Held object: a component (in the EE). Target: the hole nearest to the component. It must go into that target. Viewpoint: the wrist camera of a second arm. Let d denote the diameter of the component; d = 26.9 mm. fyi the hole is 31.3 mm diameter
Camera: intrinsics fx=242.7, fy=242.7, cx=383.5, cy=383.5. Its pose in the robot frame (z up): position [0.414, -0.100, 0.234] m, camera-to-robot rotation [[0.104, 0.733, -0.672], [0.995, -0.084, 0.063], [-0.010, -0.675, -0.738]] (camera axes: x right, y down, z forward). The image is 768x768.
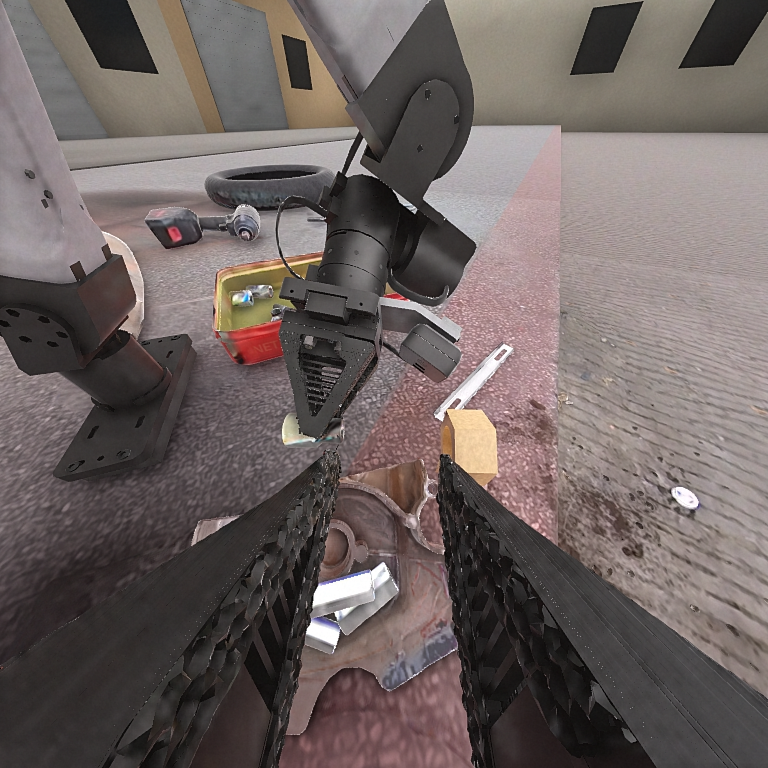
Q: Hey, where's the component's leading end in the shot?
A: (342, 430)

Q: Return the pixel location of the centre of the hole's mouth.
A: (446, 446)

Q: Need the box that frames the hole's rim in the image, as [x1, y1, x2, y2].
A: [442, 425, 451, 467]

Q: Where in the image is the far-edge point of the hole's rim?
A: (442, 445)

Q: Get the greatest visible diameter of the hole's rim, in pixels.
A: 42 px

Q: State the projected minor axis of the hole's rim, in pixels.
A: 9 px

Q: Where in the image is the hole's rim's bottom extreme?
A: (447, 467)

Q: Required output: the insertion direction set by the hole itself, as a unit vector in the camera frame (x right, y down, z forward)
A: [1.00, 0.02, -0.03]

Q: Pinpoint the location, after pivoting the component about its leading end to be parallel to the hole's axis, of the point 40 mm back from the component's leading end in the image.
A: (292, 429)

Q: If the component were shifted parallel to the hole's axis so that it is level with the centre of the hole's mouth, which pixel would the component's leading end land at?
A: (447, 433)

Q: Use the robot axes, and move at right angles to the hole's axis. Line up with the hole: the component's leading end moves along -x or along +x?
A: +x

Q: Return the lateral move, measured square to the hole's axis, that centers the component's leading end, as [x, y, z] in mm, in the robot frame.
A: [7.5, -1.1, -6.2]

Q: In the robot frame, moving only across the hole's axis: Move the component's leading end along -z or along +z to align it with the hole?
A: -z

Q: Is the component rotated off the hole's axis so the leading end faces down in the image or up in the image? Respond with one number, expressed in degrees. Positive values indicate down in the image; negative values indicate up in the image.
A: -1

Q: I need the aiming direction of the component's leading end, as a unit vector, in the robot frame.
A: [0.13, 0.99, 0.01]
